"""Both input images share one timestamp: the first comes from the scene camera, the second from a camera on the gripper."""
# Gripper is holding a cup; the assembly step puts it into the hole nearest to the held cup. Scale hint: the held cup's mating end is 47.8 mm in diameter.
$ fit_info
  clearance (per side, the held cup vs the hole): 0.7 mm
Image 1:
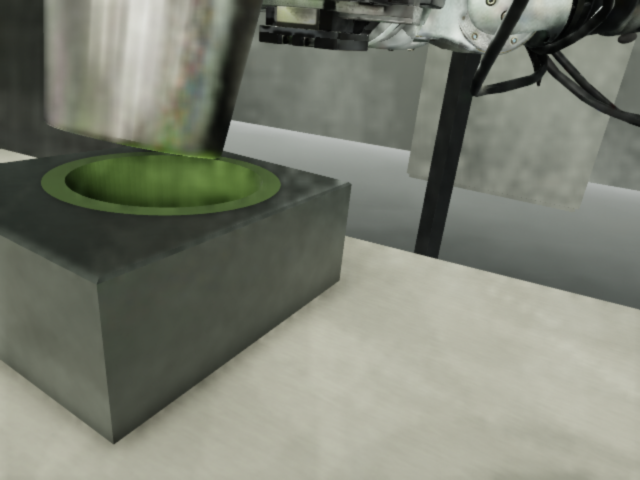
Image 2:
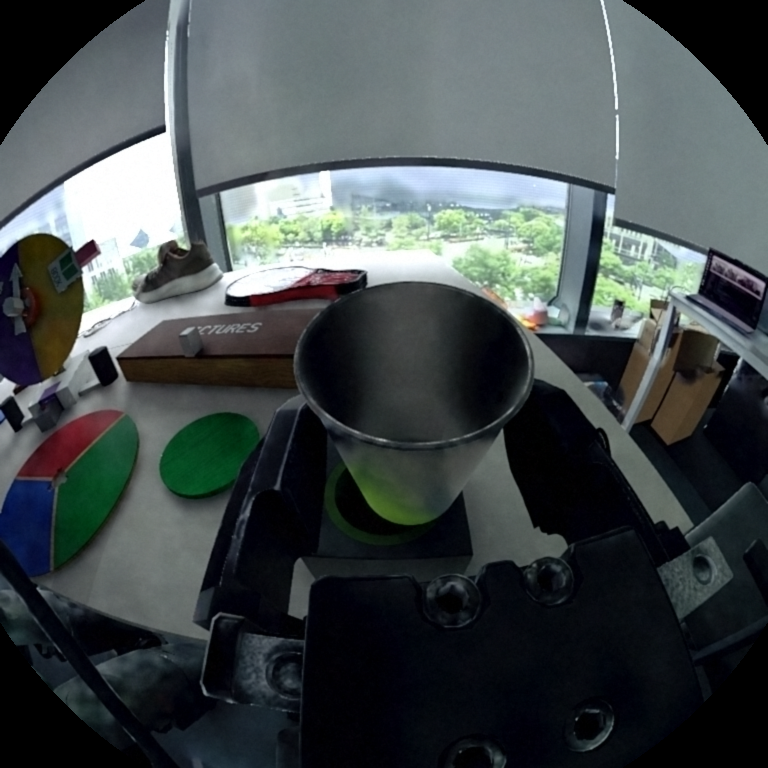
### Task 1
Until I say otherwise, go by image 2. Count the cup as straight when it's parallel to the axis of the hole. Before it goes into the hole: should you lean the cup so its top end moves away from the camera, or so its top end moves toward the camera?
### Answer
away
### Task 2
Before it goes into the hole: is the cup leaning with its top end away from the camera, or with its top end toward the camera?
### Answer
toward
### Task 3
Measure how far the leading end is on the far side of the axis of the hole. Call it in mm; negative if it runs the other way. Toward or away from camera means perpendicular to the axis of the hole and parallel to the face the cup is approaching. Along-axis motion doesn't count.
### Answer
0.2
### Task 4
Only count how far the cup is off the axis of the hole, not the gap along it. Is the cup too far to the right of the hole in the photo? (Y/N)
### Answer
Y
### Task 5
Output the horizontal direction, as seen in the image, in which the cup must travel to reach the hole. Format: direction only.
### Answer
left
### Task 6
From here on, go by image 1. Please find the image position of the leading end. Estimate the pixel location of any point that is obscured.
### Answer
[138, 141]
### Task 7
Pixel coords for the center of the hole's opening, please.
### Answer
[169, 176]
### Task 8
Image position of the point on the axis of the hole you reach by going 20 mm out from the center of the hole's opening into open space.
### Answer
[167, 99]
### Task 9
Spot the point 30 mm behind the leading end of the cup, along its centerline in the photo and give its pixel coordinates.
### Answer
[154, 26]
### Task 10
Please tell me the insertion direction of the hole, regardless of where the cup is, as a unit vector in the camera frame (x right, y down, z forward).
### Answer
[-0.09, 0.92, 0.38]
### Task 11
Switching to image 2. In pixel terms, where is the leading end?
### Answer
[410, 479]
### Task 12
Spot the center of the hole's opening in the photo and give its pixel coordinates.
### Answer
[385, 489]
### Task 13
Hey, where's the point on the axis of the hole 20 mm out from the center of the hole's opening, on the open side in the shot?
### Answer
[383, 463]
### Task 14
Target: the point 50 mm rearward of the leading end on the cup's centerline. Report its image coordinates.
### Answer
[412, 416]
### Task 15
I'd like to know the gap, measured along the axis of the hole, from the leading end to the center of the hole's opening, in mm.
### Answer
7.4 mm
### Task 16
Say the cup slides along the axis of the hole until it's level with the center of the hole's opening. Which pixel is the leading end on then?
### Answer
[409, 488]
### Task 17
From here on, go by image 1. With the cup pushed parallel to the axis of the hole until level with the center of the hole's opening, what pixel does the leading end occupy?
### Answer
[140, 168]
